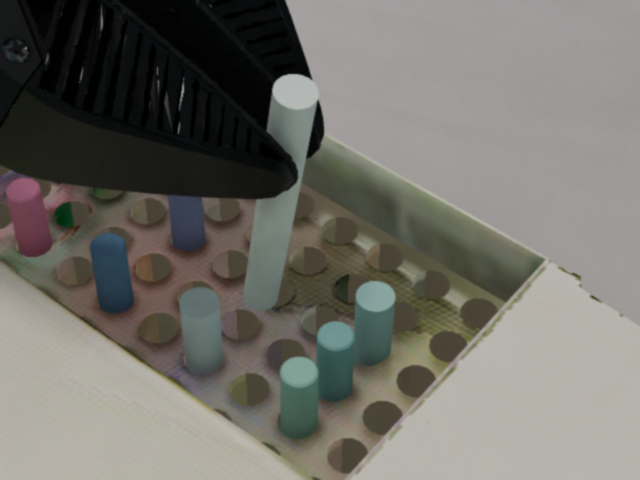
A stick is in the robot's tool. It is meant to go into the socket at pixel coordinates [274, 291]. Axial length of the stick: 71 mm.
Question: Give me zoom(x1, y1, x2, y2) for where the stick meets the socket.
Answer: zoom(180, 150, 410, 380)
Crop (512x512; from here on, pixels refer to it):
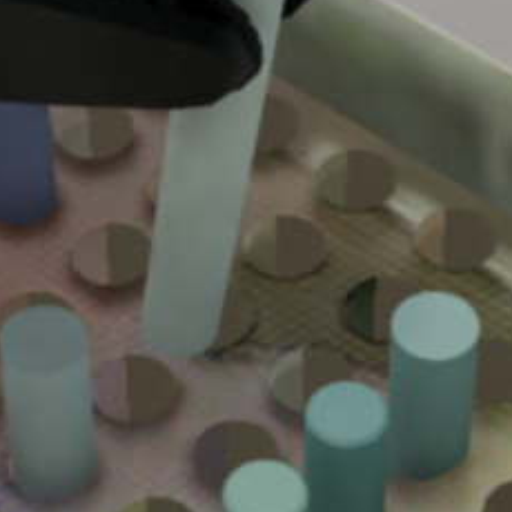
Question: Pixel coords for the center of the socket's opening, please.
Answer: [211, 315]
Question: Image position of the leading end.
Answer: [179, 327]
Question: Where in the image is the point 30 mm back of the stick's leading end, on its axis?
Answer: [208, 156]
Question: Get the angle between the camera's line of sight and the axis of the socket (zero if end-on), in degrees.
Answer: 40°
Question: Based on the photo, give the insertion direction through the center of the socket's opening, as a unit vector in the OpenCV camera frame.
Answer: [-0.01, 0.67, 0.74]
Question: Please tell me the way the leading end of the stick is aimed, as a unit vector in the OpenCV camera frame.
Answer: [-0.13, 0.57, 0.81]
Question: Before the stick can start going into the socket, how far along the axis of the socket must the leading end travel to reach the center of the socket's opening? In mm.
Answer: 7.0 mm
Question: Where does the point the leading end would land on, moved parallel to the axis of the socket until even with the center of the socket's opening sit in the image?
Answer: [180, 370]
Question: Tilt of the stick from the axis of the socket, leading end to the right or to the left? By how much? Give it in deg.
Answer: left, 6°
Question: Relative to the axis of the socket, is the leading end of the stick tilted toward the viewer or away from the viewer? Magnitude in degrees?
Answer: away, 7°
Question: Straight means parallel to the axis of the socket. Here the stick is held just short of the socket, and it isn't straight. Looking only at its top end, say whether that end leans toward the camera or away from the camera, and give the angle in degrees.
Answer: Toward the camera, 7°
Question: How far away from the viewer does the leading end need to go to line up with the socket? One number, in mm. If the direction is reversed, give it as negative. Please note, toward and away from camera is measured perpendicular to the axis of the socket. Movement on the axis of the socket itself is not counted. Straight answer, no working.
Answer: 7.2
